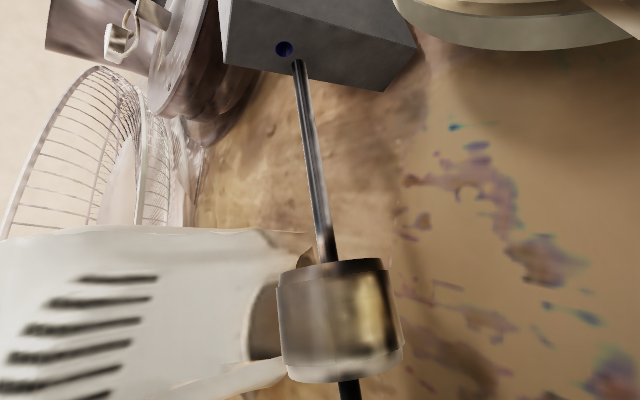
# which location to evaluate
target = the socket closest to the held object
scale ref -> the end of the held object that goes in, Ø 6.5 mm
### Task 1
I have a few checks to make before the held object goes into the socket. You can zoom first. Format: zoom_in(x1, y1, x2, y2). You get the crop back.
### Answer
zoom_in(260, 30, 360, 130)
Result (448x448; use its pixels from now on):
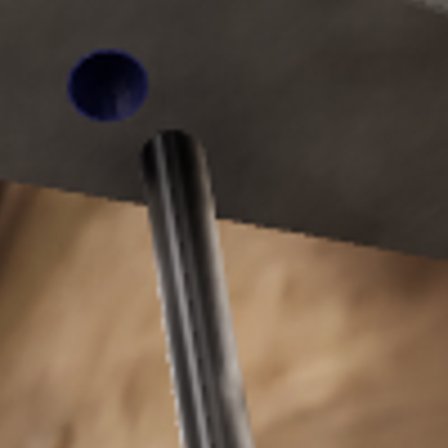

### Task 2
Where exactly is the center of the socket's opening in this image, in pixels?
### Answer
(108, 86)

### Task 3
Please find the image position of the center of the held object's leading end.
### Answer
(171, 150)

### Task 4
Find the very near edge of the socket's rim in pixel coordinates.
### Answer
(99, 52)

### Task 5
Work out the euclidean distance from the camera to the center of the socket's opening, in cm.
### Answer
14.0 cm

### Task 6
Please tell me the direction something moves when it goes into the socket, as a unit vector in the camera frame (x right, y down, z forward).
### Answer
[-0.20, -0.92, 0.35]

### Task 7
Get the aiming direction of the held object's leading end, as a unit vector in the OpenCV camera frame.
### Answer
[-0.15, -0.93, 0.33]

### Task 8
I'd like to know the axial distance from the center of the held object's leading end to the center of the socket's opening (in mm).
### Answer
5

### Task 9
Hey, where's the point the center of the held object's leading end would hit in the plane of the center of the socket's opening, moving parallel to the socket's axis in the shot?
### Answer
(162, 111)

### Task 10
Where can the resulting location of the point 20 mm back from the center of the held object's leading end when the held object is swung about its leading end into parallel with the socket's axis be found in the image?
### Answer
(206, 304)

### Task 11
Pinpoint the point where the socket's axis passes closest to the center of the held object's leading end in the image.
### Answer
(116, 126)

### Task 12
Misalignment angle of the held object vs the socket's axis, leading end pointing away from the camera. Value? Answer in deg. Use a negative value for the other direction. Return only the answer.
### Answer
-1

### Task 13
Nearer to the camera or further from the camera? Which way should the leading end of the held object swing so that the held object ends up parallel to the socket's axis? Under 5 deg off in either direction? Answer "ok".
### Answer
ok

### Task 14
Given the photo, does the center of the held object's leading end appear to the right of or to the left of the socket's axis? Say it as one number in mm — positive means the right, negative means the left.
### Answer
+5

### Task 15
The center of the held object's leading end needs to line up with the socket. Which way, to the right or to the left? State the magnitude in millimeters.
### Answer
5 mm left

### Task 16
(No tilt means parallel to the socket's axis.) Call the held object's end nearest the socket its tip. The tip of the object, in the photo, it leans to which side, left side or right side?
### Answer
right

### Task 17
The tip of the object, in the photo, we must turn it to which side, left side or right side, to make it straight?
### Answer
left

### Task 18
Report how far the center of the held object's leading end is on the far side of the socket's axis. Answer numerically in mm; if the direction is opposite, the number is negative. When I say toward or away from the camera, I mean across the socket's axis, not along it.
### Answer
+4
